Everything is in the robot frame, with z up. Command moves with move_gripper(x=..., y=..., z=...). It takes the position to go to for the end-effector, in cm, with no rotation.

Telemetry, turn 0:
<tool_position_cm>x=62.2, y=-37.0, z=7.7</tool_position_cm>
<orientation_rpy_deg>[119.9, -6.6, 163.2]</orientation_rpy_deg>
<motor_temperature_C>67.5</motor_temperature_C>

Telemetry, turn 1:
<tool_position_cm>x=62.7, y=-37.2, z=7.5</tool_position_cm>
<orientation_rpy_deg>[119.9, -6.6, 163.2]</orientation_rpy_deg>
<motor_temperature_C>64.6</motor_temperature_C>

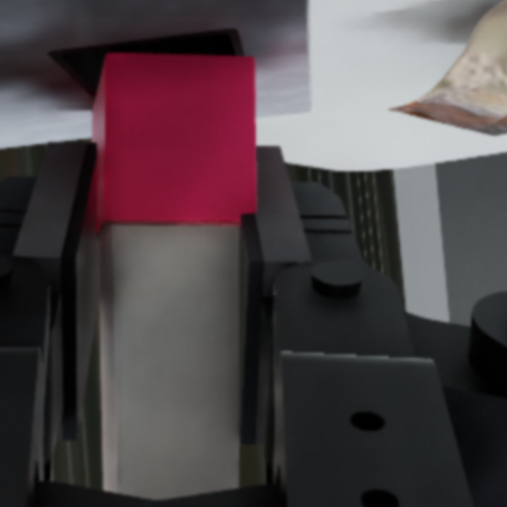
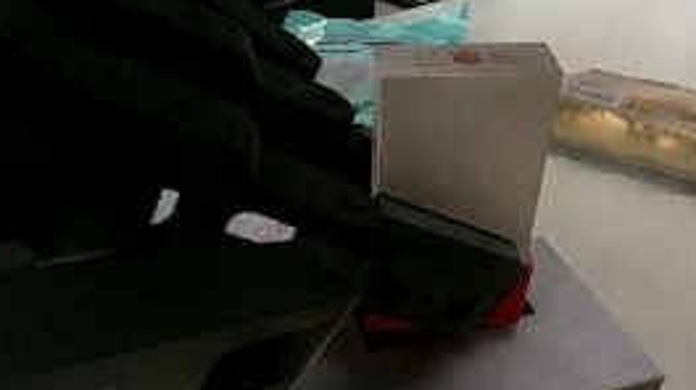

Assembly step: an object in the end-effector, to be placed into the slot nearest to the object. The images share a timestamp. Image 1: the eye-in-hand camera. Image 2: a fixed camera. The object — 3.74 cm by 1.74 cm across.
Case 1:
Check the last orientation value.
[119.9, -6.6, 163.2]
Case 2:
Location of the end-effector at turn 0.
x=62.2, y=-37.0, z=7.7
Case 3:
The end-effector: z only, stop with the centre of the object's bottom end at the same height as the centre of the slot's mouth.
move_gripper(x=62.7, y=-37.2, z=7.4)
